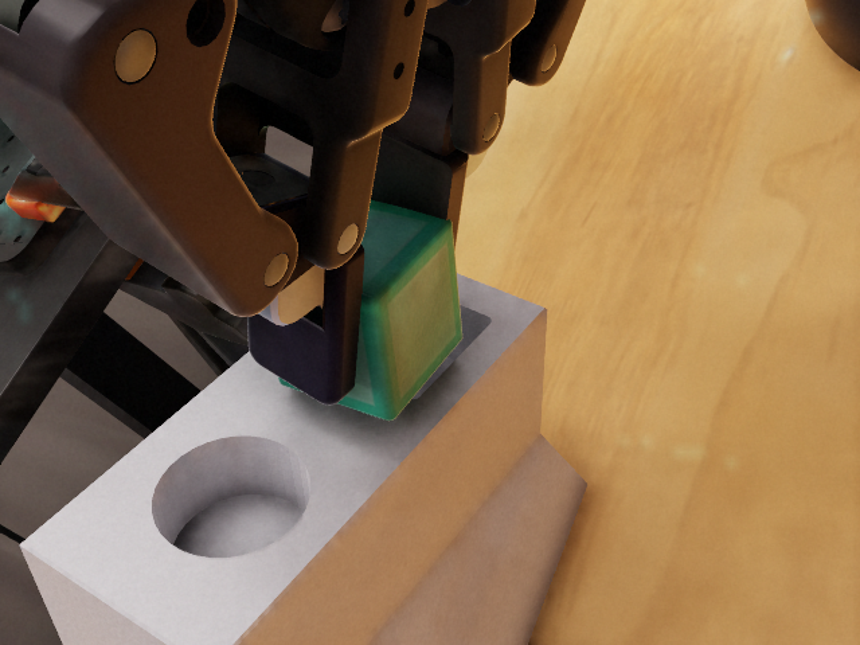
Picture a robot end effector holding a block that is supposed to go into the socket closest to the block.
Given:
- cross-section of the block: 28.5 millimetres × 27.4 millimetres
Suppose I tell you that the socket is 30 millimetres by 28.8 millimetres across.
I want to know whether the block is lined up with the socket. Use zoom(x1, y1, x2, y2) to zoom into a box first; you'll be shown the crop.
zoom(80, 155, 570, 645)
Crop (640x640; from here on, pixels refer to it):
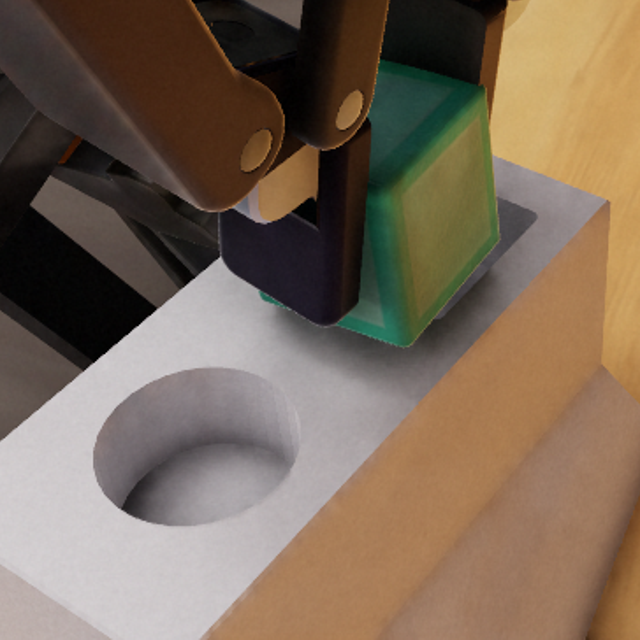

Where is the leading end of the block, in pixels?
(382, 270)

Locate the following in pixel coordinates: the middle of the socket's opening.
(417, 234)

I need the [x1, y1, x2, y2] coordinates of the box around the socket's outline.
[289, 156, 541, 322]

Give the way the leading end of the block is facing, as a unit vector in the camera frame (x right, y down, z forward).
[0.09, 0.79, 0.60]

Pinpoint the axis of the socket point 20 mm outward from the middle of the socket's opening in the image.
(411, 135)

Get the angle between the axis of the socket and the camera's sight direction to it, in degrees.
49

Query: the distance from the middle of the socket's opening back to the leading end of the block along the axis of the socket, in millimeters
3

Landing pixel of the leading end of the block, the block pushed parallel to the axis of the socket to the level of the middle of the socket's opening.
(383, 286)

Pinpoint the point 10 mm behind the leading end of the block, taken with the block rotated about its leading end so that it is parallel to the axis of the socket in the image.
(378, 221)

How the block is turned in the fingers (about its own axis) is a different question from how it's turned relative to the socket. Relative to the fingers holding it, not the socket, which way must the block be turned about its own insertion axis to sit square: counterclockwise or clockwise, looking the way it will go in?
Clockwise

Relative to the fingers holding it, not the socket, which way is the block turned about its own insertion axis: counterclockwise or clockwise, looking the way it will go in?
Counterclockwise

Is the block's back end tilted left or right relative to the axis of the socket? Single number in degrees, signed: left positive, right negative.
3

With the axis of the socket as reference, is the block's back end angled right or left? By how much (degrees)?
3° left

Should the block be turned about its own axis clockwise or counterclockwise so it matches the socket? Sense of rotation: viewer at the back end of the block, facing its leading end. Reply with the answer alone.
Clockwise

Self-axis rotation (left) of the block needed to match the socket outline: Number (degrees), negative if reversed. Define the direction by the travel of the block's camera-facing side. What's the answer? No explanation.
4

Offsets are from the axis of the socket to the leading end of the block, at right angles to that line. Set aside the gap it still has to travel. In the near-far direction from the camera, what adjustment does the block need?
Move it farther from the camera.

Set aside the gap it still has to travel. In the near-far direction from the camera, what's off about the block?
It's too near the camera.

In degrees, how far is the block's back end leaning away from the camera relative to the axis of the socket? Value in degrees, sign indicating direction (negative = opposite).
3

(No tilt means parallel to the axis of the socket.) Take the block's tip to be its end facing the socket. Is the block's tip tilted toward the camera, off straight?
Yes.
